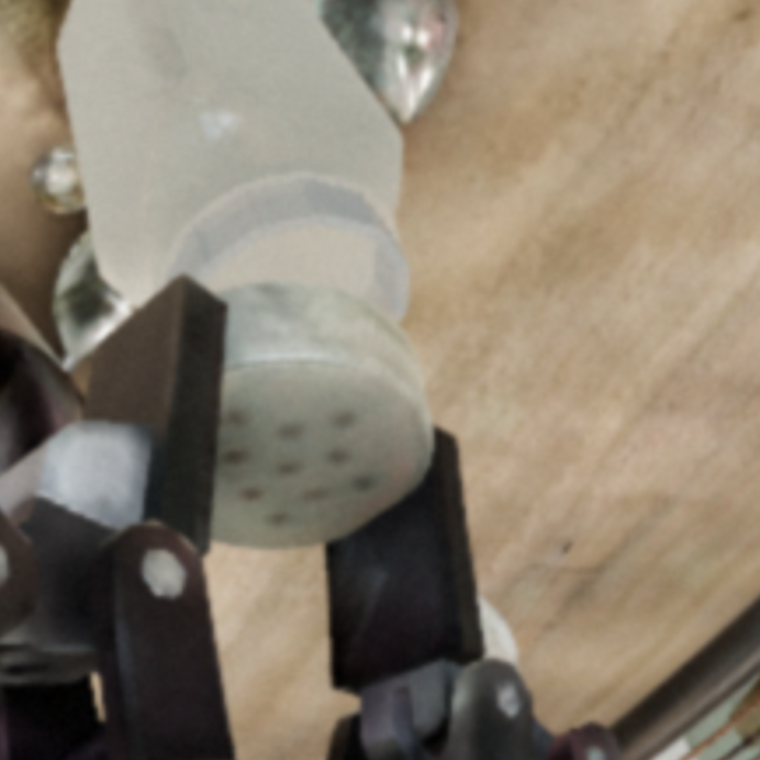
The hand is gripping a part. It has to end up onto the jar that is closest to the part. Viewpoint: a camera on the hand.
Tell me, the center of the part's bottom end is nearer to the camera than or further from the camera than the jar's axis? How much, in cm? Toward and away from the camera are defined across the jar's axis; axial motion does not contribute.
0.62 cm further
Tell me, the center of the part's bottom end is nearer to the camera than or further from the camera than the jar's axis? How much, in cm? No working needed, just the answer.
0.62 cm further
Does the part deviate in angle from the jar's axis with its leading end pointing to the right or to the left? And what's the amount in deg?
12 degrees right
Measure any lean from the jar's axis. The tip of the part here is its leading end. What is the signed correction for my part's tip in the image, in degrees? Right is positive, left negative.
-12°
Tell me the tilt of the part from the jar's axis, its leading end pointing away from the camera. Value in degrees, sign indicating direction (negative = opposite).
+4
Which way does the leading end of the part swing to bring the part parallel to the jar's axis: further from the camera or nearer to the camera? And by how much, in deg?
4 degrees nearer
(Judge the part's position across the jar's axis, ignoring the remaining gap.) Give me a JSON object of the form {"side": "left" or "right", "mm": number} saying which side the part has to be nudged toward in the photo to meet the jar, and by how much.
{"side": "right", "mm": 6.5}
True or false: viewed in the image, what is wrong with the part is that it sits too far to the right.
False
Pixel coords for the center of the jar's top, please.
[297, 314]
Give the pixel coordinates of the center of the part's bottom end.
[276, 383]
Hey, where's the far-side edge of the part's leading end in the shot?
[312, 468]
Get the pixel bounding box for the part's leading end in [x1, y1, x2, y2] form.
[134, 276, 416, 471]
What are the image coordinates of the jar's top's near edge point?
[263, 225]
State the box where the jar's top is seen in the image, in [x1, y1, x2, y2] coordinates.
[178, 214, 410, 400]
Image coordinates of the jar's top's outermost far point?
[326, 388]
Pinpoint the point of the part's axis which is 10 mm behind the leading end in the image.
[281, 435]
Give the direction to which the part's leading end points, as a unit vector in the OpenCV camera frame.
[-0.10, -0.55, 0.83]
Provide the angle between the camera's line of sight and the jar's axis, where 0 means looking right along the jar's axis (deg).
45
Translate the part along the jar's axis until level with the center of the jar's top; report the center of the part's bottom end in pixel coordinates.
[266, 357]
